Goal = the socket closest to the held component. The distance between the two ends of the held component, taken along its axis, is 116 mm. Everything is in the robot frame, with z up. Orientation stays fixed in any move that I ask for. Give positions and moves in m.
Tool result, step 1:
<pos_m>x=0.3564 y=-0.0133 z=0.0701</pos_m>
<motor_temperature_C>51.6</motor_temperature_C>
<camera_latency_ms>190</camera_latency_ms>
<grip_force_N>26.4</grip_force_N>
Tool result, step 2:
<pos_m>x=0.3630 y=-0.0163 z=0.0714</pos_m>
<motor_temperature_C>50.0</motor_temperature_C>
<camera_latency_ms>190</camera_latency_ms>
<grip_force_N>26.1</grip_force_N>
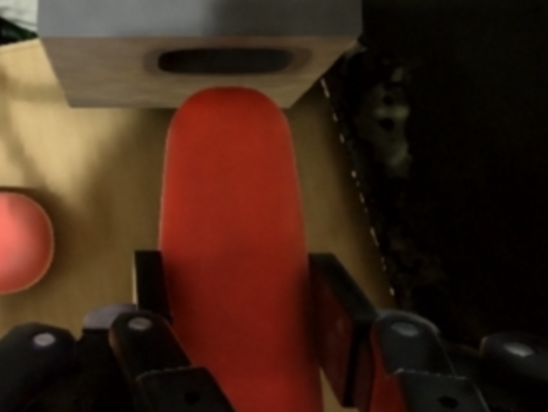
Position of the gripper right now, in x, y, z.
x=0.3630 y=-0.0163 z=0.0714

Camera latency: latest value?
190 ms

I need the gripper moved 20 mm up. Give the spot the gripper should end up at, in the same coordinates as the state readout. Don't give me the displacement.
x=0.3630 y=-0.0163 z=0.0914

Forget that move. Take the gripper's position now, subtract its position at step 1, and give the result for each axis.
x=0.0066 y=-0.0030 z=0.0013
